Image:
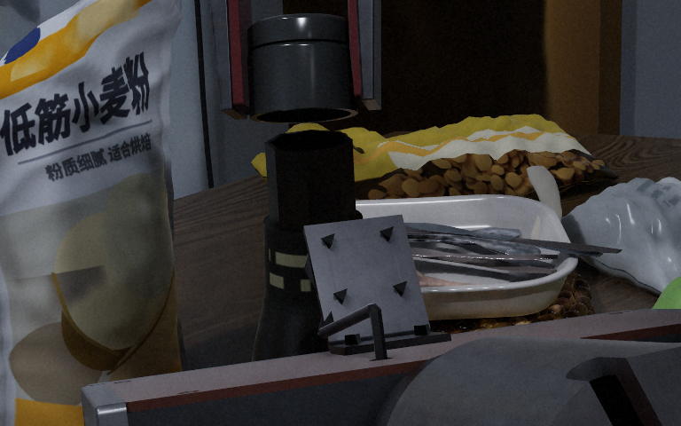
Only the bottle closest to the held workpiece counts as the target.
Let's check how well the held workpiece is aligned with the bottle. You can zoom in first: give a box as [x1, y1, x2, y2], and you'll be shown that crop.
[180, 20, 430, 270]
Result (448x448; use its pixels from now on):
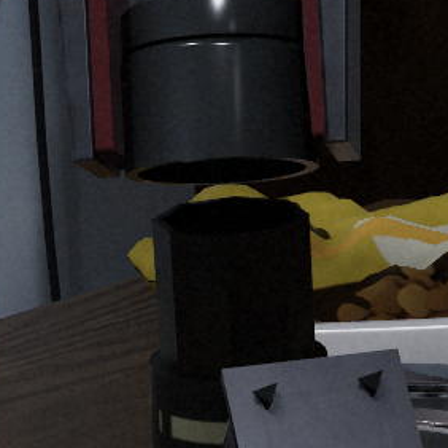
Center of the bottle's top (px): [230, 215]
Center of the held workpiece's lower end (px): [222, 171]
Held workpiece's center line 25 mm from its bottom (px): [214, 17]
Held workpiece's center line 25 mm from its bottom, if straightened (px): [213, 17]
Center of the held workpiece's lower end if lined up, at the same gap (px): [227, 162]
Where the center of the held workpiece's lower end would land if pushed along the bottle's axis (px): [225, 225]
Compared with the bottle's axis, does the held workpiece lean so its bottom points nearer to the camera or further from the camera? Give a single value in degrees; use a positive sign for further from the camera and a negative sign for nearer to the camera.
-22
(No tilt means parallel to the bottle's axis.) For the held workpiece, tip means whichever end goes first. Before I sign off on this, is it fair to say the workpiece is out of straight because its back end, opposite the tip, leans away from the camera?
Yes
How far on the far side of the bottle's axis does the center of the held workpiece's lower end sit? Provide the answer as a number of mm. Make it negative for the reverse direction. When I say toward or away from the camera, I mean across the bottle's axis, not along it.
-5.7
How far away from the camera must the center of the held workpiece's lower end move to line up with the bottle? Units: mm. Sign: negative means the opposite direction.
5.7
